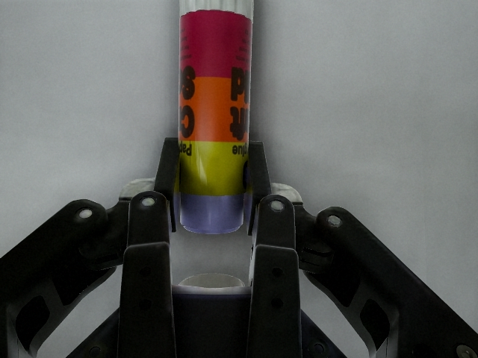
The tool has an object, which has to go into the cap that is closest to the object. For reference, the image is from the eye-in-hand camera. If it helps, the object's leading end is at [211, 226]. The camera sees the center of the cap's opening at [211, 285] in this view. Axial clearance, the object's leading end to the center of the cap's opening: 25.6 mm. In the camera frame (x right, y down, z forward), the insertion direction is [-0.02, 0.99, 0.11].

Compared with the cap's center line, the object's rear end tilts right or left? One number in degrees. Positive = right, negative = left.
1

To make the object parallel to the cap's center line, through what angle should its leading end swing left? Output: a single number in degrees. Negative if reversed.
-1

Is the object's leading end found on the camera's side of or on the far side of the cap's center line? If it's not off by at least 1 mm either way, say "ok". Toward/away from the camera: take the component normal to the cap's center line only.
Far side
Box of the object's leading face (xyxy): [183, 220, 239, 234]
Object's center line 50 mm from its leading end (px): [214, 109]
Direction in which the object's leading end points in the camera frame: [-0.03, 0.99, 0.12]
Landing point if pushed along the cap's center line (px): [211, 283]
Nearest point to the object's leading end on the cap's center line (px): [212, 228]
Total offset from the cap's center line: 1.9 mm
